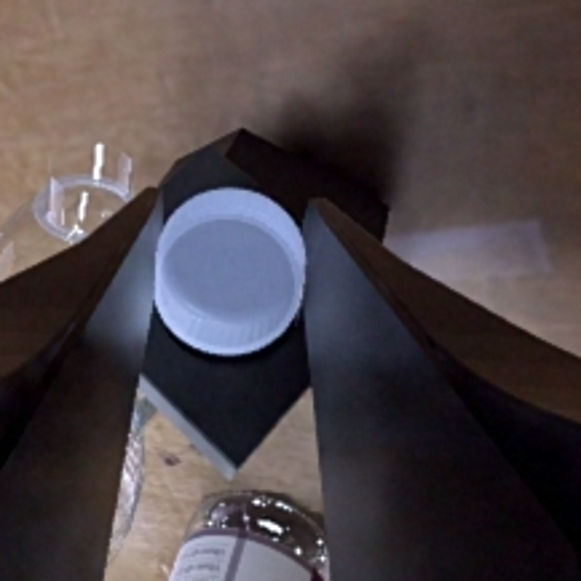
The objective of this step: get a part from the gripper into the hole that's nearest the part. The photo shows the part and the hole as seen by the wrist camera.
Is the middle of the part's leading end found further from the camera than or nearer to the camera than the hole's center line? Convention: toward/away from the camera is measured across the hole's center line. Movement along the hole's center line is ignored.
Nearer
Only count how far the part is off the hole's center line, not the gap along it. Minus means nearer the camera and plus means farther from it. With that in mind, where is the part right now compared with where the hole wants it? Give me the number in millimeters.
-2.5 mm
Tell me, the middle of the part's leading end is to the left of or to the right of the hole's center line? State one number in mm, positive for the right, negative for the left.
-0.8
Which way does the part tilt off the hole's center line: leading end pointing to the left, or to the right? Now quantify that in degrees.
0.3° left
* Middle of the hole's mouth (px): (229, 292)
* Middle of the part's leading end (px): (227, 280)
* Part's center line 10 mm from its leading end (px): (230, 260)
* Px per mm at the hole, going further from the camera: 4.6
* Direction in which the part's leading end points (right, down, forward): [-0.07, 0.46, 0.88]
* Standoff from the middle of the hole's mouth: 12.8 mm
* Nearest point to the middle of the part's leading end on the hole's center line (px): (233, 268)
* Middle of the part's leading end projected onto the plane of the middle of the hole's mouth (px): (223, 302)
